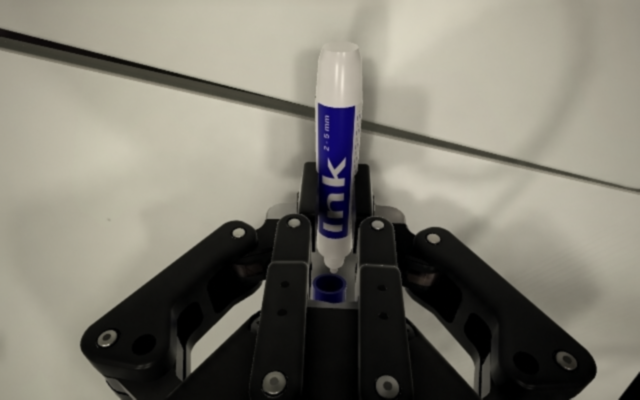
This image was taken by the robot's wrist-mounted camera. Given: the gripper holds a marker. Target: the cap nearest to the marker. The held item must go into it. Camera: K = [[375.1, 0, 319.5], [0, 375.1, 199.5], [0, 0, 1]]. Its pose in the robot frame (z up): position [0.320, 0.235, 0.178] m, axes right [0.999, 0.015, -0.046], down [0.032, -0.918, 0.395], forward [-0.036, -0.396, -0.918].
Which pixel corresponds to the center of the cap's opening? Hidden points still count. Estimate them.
(329, 283)
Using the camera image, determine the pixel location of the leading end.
(333, 270)
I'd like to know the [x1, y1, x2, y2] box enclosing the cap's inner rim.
[315, 275, 343, 291]
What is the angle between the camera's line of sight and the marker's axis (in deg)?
41
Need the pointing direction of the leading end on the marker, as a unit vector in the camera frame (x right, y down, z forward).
[0.00, 0.78, 0.63]
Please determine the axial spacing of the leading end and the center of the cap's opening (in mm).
6.6
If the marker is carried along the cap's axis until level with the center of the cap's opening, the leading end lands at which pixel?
(333, 280)
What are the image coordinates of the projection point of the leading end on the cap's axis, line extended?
(329, 273)
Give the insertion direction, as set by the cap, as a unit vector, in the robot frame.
[0.00, -1.00, 0.00]
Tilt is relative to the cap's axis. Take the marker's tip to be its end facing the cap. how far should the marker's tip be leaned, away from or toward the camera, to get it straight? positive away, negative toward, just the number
-16°
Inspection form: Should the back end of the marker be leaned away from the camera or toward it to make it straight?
The back end should be leaned 16° away from the camera.
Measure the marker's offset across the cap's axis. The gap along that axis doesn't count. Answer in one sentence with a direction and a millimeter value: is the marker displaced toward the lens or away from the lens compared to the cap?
It is displaced 2.5 mm away from the lens.
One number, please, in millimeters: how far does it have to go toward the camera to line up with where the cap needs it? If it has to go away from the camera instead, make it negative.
+2.5 mm
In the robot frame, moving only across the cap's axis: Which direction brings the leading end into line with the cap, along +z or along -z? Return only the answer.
+z
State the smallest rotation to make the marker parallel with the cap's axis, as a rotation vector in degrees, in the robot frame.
[-16, 0, 0]
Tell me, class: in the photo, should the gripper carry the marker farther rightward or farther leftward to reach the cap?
It should carry it farther leftward.
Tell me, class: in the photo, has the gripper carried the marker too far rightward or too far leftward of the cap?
It has carried it too far rightward.
